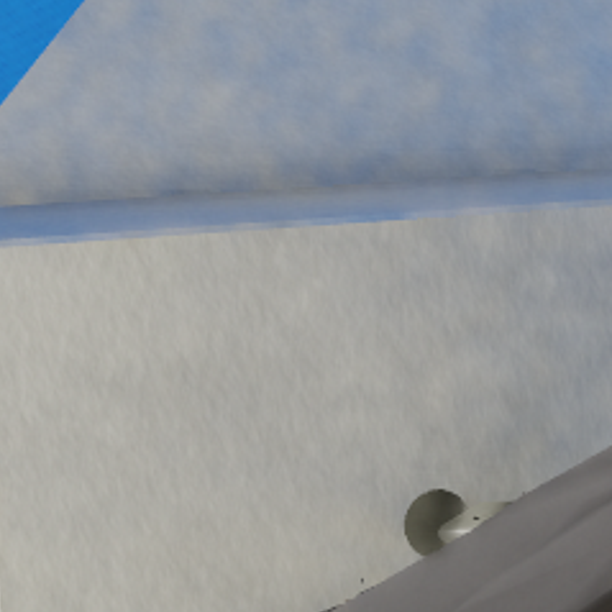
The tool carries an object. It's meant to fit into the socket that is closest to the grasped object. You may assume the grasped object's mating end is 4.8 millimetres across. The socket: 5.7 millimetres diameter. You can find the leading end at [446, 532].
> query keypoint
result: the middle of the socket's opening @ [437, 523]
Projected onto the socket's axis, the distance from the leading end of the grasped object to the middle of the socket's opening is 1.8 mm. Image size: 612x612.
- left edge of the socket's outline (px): [403, 526]
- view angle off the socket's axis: 22 degrees
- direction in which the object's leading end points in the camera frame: [-0.37, -0.01, 0.93]
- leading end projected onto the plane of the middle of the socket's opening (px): [439, 528]

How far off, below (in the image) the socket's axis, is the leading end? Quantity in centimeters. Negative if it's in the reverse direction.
0.0
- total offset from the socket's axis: 0.0 cm
